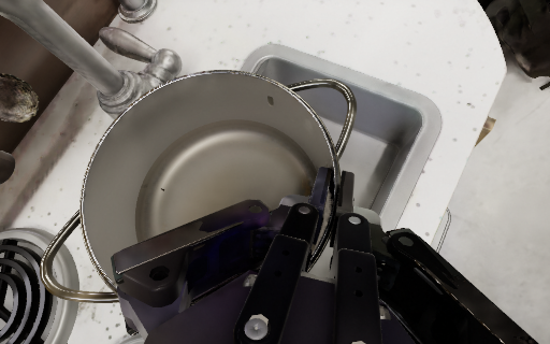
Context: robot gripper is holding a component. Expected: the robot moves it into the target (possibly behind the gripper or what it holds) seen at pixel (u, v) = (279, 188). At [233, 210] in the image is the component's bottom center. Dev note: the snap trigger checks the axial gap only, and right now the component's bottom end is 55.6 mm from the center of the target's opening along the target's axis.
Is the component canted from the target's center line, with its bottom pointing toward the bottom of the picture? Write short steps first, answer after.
Bottom at [233, 210]
50 mm back along its center line: [212, 186]
If it were straight, that would be at [205, 190]
The difference has a component of 3.4 px toward the top of the picture
At about 1.86 px/mm, that's 3.4 / 1.86 = 1.8 mm
Its upper end leans asin(1.8 / 50) = 2° that way, so its bottom points toward the bottom of the picture
Answer: yes

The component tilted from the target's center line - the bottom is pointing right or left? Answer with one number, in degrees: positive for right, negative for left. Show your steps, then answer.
Bottom at [233, 210]
50 mm back along its center line: [212, 186]
If it were straight, that would be at [205, 190]
The difference has a component of 6.5 px right
At about 1.84 px/mm, that's 6.5 / 1.84 = 3.5 mm
Its upper end leans asin(3.5 / 50) = 4° that way, so its bottom points left
Answer: -4

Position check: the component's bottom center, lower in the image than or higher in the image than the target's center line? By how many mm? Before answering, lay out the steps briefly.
Bottom at [233, 210], target at [279, 188]
Gap along the axis ≈ 55.6 mm
Pushed straight in, it lands at [252, 225]
Its miss has a component of 35.2 px toward the bottom of the picture
Scale that way ≈ 1.2 px/mm
Offset = 35.2 / 1.2 = 29.3 mm
Answer: lower, 29.3 mm
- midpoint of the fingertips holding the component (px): [333, 186]
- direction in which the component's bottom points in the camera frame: [0.10, 0.35, 0.93]
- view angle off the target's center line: 18 deg
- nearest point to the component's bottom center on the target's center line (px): [266, 166]
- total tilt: 5 deg
